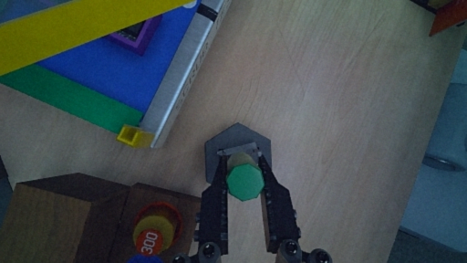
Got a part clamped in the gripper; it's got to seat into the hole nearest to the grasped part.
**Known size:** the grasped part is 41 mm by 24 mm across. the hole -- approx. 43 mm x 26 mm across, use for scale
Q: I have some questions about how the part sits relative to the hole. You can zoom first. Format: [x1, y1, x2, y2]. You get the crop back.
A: [190, 90, 310, 210]
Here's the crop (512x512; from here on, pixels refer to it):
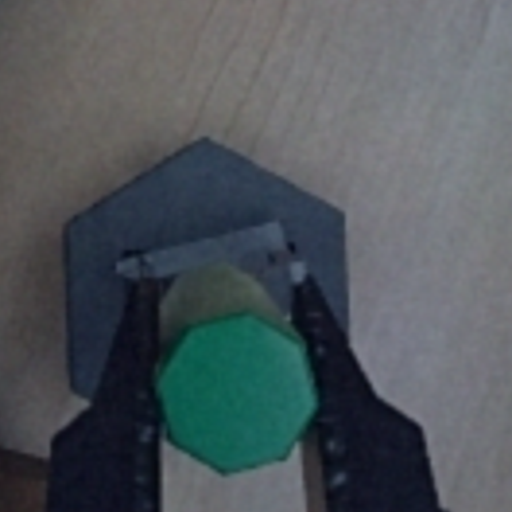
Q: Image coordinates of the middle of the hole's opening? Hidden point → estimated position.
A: [211, 300]
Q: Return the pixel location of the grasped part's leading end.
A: [207, 288]
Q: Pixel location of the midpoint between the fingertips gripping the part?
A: [222, 282]
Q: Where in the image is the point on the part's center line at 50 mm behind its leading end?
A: [217, 318]
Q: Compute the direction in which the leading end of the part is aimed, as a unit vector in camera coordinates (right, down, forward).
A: [-0.02, -0.01, 1.00]
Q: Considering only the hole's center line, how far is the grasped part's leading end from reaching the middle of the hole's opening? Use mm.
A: Hard to tell from nearly end-on: roughly 0 to 23 mm. A look from the side would help.
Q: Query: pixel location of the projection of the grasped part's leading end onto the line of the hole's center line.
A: [215, 301]
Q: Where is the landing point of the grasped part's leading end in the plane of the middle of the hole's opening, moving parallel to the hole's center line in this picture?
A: [204, 287]
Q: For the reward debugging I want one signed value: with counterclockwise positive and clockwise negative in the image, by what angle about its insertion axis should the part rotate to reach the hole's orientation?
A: -12.0°
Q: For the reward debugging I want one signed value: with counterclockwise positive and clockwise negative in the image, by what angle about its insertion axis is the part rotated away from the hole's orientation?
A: 12.0°
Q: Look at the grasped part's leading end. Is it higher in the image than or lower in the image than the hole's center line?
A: Higher
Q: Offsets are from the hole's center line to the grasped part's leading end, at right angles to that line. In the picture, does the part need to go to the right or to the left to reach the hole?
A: It needs to go to the right.
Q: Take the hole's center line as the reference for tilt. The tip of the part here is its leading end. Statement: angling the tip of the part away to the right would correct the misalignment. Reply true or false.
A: false
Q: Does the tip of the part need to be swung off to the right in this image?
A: No.
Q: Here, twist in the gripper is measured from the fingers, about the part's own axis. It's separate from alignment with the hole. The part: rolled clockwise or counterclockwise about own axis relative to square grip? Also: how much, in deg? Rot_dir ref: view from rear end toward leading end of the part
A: Counterclockwise, 12.9 degrees
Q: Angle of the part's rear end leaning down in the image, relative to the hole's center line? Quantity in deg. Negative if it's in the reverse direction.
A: +3.1
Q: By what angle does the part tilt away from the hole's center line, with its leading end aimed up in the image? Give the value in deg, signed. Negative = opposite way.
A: +3.1
